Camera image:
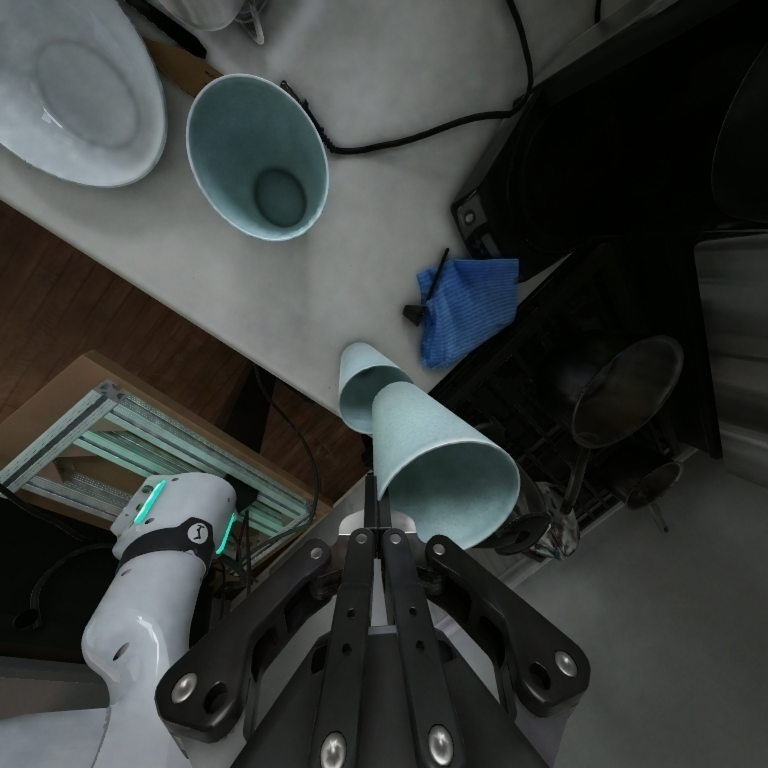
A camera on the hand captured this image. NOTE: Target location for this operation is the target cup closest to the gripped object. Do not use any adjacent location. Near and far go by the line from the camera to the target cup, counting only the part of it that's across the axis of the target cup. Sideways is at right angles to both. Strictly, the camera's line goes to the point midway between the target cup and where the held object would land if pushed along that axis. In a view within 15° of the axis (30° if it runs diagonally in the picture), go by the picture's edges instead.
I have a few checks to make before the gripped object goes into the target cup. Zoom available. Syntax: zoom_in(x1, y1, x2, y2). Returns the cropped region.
zoom_in(280, 330, 520, 570)
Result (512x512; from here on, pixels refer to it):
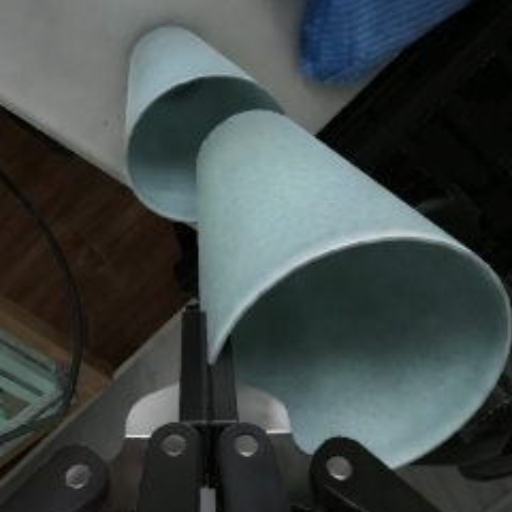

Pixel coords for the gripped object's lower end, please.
(252, 162)

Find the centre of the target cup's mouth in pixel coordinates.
(210, 153)

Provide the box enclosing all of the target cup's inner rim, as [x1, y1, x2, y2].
[127, 77, 287, 220]

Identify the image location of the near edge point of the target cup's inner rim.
(174, 87)

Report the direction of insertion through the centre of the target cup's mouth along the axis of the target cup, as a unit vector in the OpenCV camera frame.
[-0.25, -0.44, 0.86]

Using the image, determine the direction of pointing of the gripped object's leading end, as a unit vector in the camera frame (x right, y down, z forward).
[-0.18, -0.37, 0.91]

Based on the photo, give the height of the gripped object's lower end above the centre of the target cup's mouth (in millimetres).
21.1 mm

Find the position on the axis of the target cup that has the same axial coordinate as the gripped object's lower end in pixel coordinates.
(220, 175)

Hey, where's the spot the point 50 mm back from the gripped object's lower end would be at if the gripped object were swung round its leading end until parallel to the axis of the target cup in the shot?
(288, 225)

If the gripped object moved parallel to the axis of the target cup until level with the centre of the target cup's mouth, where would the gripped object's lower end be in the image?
(240, 141)

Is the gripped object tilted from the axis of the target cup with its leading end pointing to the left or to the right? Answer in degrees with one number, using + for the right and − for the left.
1

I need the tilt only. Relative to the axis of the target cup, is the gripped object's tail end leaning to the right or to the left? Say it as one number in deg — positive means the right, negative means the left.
-1

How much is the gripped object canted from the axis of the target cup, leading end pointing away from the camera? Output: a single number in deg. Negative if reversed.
6
